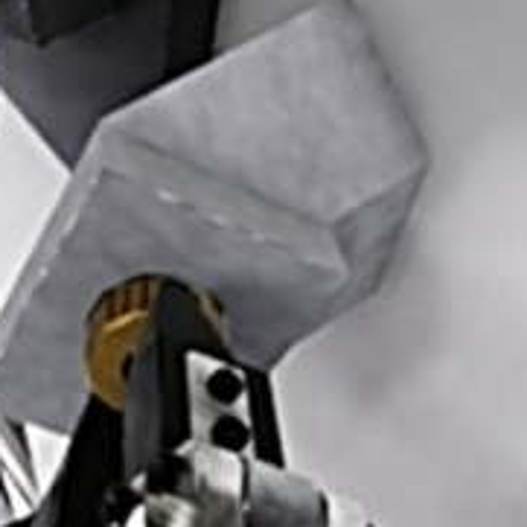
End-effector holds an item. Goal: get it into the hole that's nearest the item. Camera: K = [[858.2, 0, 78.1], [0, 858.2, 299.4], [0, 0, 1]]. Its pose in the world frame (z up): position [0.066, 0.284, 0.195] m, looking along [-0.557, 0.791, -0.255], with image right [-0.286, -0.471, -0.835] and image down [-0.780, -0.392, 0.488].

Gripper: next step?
Swing the item's back end 3° right, pivoting on its leading end. Shift the item 14 mm farther from the camera. Then slide it straight in.
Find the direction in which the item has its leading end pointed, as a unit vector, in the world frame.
[-0.03, 0.83, -0.56]
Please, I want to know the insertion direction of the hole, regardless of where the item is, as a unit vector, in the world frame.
[0.00, 0.86, -0.51]
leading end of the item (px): (156, 334)
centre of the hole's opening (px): (156, 332)
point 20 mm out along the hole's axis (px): (161, 388)
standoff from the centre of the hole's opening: 18 mm
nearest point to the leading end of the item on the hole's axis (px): (160, 383)
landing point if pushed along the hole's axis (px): (152, 284)
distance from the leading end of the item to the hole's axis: 14 mm
